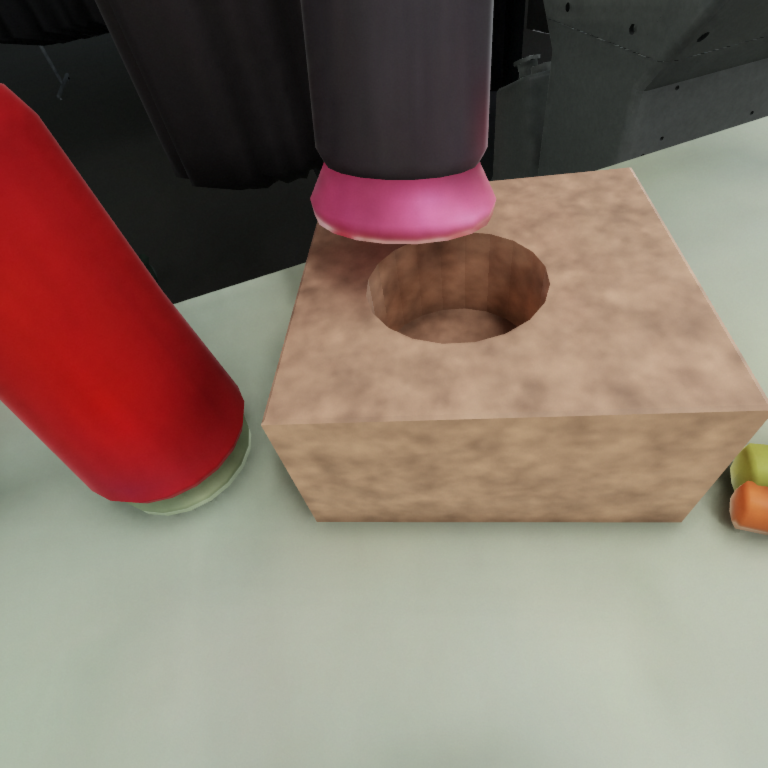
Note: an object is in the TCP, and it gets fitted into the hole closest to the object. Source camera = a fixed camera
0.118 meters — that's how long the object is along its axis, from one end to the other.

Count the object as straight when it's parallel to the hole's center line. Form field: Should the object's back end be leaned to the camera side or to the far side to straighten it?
The back end should be leaned 11° to the camera side.
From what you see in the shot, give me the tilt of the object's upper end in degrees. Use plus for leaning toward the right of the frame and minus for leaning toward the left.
6°
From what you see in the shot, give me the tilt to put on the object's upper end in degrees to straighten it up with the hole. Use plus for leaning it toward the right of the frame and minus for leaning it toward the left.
-6°
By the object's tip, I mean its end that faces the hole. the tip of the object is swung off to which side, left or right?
left
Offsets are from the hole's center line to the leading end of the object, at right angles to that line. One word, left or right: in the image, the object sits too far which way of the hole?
left
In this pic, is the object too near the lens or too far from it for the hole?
Too far
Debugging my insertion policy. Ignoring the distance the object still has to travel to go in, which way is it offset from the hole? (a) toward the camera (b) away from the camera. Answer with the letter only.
b
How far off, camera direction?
11 mm too far from the camera.
